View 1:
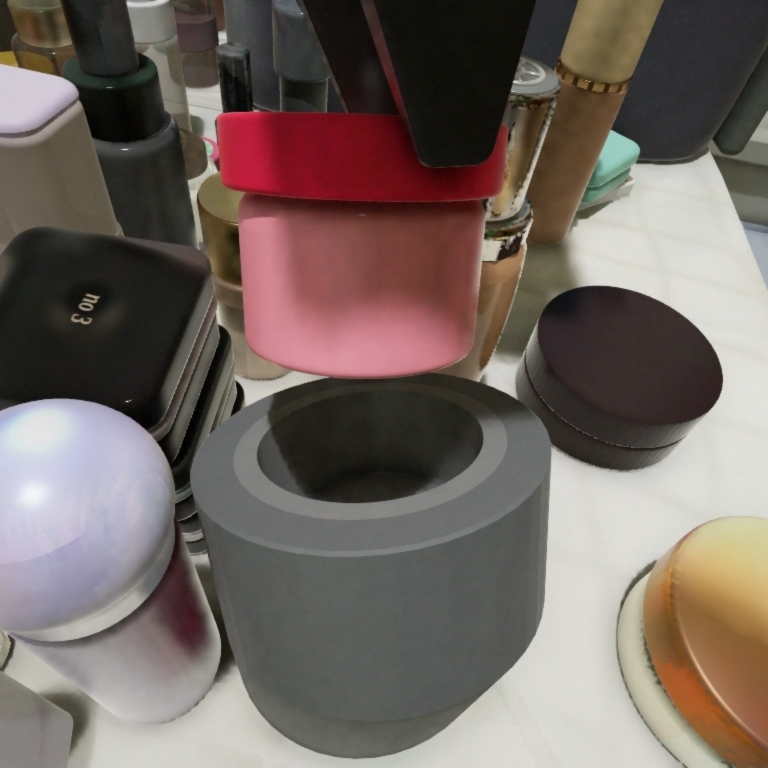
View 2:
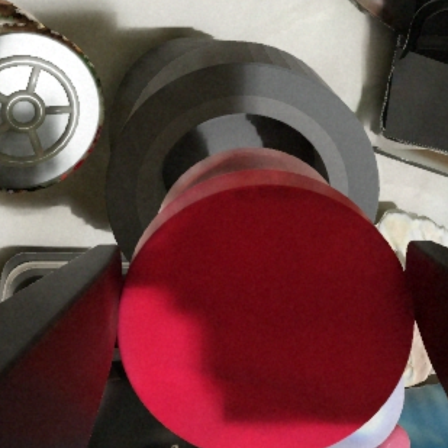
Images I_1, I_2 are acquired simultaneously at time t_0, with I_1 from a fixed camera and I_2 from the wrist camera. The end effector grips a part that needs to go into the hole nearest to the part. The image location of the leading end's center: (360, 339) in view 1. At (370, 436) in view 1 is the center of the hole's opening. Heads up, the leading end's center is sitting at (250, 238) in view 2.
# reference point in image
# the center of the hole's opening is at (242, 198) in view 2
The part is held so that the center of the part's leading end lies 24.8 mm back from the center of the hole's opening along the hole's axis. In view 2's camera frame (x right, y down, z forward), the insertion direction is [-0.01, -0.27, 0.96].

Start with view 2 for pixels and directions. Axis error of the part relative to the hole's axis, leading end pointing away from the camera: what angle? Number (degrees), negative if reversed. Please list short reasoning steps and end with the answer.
Leading end at (250, 238)
30 mm back along its center line: (259, 294)
If it were straight, that would be at (259, 308)
The difference has a component of 13.5 px toward the camera
At about 4.22 px/mm, that's 13.5 / 4.22 = 3.2 mm
Its back end leans asin(3.2 / 30) = 6° that way, so its leading end points away from the camera
So: 6
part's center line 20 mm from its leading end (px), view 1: (362, 246)
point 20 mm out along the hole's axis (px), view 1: (362, 358)
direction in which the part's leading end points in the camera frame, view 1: [-0.03, 0.92, 0.38]
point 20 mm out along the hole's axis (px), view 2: (246, 229)
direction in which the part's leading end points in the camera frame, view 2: [0.00, -0.17, 0.99]
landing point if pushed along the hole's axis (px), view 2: (244, 198)
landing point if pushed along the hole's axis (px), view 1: (370, 438)
